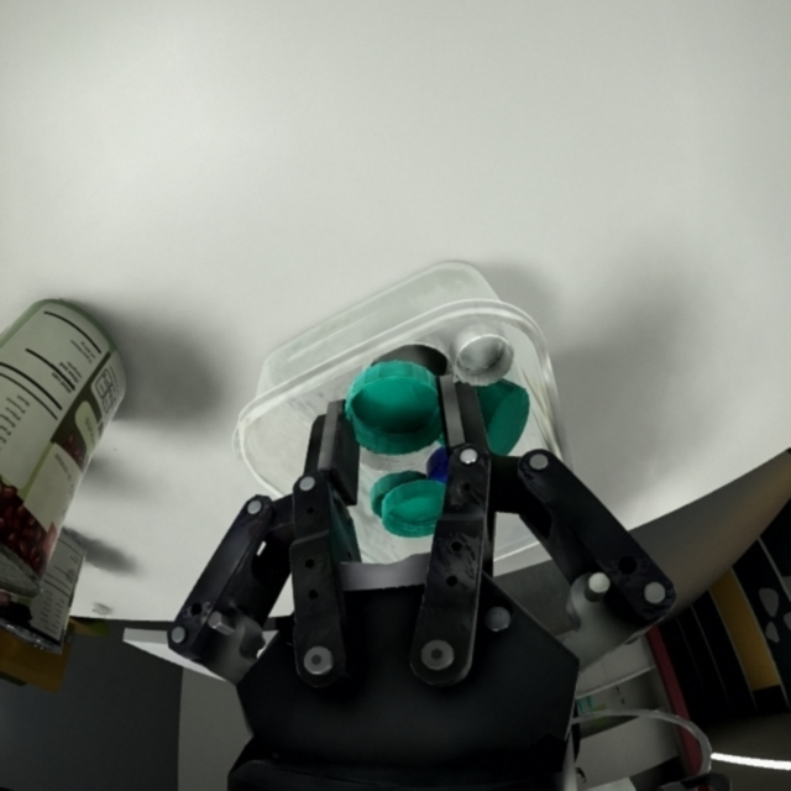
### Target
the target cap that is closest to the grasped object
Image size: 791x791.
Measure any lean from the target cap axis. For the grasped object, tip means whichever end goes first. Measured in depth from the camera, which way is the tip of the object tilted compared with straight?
Away from the camera
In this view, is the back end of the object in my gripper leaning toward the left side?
Yes
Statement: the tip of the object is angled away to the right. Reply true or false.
true
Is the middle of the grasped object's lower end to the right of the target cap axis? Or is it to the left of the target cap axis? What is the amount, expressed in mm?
7.2 mm left
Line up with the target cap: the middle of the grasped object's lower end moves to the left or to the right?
Right
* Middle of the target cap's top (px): (410, 382)
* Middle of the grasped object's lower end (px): (396, 399)
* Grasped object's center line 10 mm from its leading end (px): (396, 416)
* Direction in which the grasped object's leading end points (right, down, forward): [-0.01, -0.63, 0.77]
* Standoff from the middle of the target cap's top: 10.5 mm
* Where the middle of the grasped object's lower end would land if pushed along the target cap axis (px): (393, 383)
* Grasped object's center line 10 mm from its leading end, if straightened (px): (399, 416)
